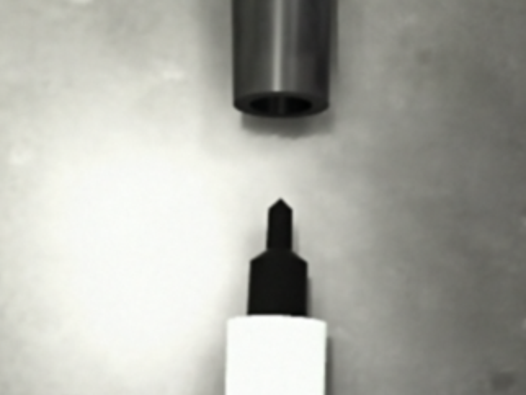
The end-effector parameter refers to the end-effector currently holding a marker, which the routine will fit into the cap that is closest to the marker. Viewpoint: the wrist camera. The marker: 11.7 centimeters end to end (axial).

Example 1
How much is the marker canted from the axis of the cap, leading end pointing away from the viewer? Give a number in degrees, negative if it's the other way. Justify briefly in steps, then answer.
If it were straight, the marker would be seen about 79° from end-on
It's seen about 76° from end-on
Its tail end leans 79 - 76 = 3° toward the viewer, so its leading end points away from the viewer
Final answer: +3
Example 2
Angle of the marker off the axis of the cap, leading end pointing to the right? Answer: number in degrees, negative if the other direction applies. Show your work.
Leading end at (280, 197)
20 mm back along its center line: (277, 317)
If it were straight, that would be at (279, 317)
The difference has a component of 2.4 px to the left
At about 6.14 px/mm, that's 2.4 / 6.14 = 0.4 mm
Its tail end leans asin(0.4 / 20) = 1° that way, so its leading end points to the right
Final answer: +1
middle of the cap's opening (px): (281, 105)
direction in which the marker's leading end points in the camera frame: [0.03, -0.97, 0.24]
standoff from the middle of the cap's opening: 15.5 mm
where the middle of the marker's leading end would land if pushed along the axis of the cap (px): (281, 107)
